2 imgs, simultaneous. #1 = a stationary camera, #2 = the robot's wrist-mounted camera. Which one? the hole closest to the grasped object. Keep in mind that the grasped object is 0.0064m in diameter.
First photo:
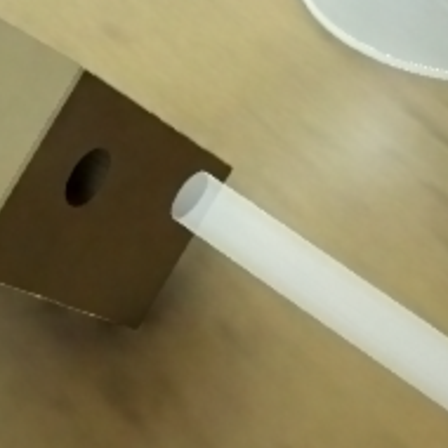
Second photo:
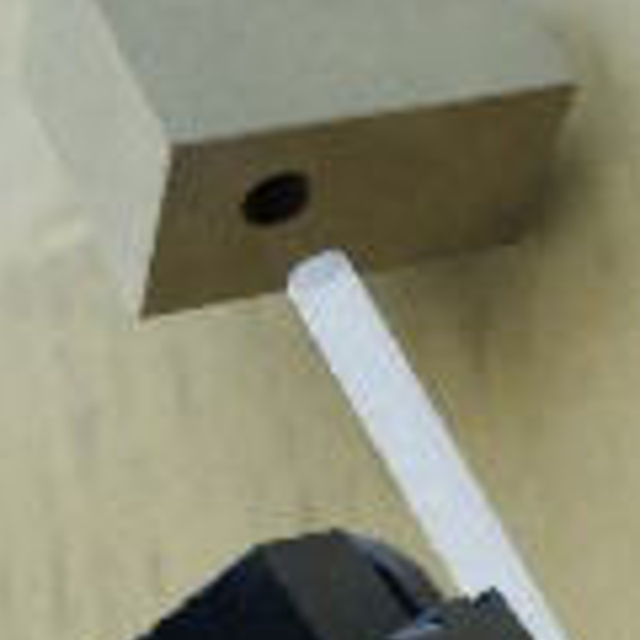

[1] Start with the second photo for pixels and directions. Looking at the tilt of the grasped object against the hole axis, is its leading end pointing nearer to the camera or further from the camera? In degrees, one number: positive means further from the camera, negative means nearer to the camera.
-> -4.3
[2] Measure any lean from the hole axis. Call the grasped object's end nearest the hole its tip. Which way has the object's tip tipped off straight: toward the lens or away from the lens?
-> Toward the lens, by 4.3°.
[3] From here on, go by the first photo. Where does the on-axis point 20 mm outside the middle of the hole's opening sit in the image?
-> (217, 257)
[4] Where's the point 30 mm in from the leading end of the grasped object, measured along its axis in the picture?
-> (404, 343)
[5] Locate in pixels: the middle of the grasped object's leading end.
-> (189, 195)
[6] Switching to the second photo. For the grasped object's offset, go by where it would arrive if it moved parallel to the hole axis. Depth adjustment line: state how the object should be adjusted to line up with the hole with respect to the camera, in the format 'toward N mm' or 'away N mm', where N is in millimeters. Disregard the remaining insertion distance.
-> away 5.2 mm
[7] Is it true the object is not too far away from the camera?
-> Yes
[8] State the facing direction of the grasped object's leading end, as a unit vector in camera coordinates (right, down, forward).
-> [-0.49, -0.77, 0.40]
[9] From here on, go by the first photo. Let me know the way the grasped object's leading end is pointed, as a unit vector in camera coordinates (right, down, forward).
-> [-0.76, -0.50, 0.43]
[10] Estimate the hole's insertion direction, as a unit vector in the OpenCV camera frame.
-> [-0.77, -0.43, 0.47]
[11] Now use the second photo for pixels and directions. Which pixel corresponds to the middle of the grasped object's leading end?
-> (317, 273)
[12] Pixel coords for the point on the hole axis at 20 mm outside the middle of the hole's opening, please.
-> (355, 340)
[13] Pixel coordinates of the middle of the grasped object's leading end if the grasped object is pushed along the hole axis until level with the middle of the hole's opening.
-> (261, 173)
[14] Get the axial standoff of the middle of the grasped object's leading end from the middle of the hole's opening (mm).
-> 14.2 mm
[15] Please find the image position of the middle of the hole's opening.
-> (277, 199)
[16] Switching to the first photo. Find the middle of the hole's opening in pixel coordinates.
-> (88, 177)
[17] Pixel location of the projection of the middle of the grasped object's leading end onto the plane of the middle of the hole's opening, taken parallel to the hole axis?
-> (98, 139)
